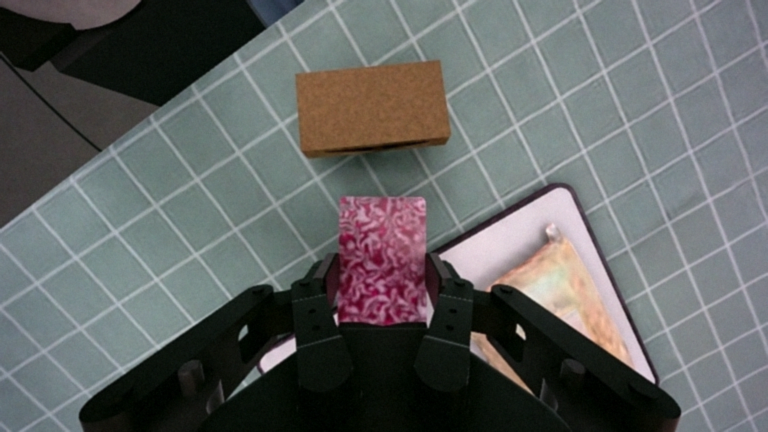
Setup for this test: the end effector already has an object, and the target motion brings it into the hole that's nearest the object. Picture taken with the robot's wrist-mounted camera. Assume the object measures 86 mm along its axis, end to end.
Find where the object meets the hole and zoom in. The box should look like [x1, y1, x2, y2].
[230, 110, 490, 370]
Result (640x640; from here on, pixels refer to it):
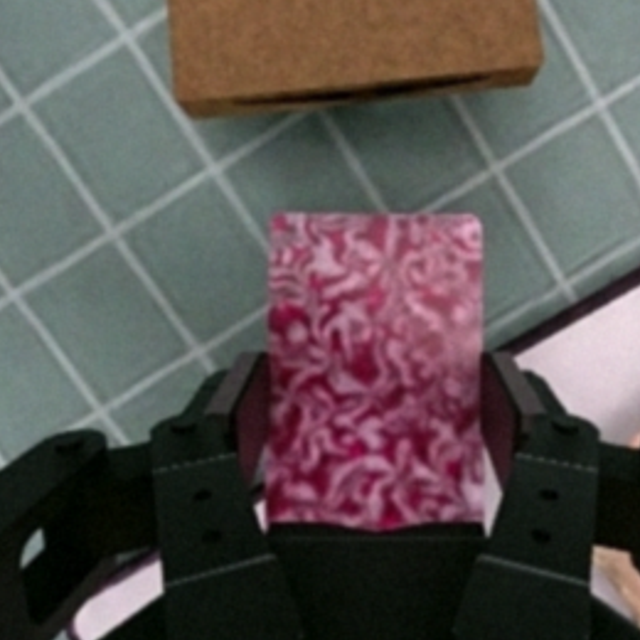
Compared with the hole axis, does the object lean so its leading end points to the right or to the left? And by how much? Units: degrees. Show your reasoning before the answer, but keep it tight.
Leading end at [375, 213]
50 mm back along its center line: [375, 403]
If it were straight, that would be at [396, 402]
The difference has a component of 21.7 px to the left
At about 3.85 px/mm, that's 21.7 / 3.85 = 5.6 mm
Its tail end leans asin(5.6 / 50) = 6° that way, so its leading end points to the right
So: 6° right
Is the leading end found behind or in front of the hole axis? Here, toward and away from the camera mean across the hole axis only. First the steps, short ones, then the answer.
Leading end at [375, 213], hole at [362, 93]
Gap along the axis ≈ 24.8 mm
Pushed straight in, it lands at [365, 124]
Its miss has a component of 31.2 px away from the viewer
Scale that way ≈ 1.46 px/mm
Offset = 31.2 / 1.46 = 21.4 mm
So: Behind
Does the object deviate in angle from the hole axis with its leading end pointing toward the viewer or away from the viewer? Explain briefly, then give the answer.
If it were straight, the object would be seen about 79° from end-on
It's seen about 81° from end-on
Its tail end leans 81 - 79 = 2° away from the viewer, so its leading end points toward the viewer
So: Toward
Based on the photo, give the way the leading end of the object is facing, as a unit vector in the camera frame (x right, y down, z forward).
[0.00, -1.00, 0.09]
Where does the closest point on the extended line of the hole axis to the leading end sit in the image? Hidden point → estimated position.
[374, 195]
